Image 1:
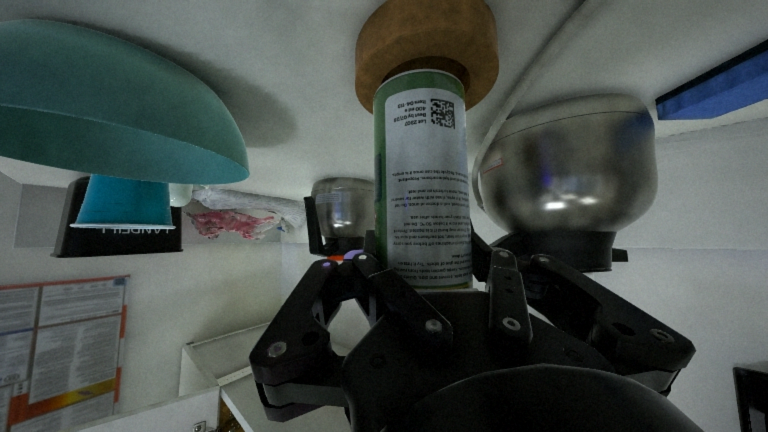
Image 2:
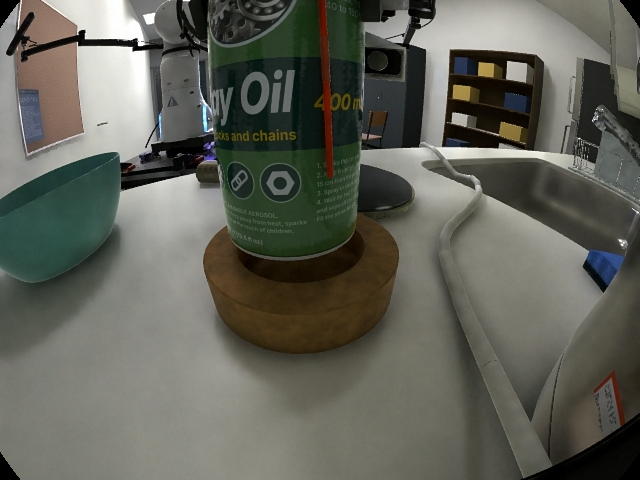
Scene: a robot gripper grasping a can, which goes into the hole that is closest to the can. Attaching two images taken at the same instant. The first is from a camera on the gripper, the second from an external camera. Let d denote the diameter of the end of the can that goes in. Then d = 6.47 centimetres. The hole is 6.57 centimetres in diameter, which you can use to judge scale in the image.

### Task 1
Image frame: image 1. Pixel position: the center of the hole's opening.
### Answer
(423, 91)

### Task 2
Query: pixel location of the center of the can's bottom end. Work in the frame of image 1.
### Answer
(417, 99)

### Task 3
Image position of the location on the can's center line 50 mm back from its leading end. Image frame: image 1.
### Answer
(419, 166)

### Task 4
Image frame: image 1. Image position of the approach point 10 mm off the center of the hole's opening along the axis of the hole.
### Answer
(423, 104)

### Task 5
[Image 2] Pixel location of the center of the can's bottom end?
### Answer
(292, 225)

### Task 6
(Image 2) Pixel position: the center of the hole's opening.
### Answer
(300, 241)

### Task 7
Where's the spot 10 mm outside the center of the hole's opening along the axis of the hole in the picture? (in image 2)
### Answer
(299, 224)

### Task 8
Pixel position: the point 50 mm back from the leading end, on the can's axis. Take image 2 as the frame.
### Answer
(287, 126)

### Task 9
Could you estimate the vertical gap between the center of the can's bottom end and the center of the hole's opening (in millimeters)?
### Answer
7.6 mm

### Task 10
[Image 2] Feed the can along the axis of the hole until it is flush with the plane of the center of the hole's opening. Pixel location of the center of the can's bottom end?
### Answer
(292, 238)

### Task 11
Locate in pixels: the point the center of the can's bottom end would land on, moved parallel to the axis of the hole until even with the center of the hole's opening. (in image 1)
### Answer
(417, 89)

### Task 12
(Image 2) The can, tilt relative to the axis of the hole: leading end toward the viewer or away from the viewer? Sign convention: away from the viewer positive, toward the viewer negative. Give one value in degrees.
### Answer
1
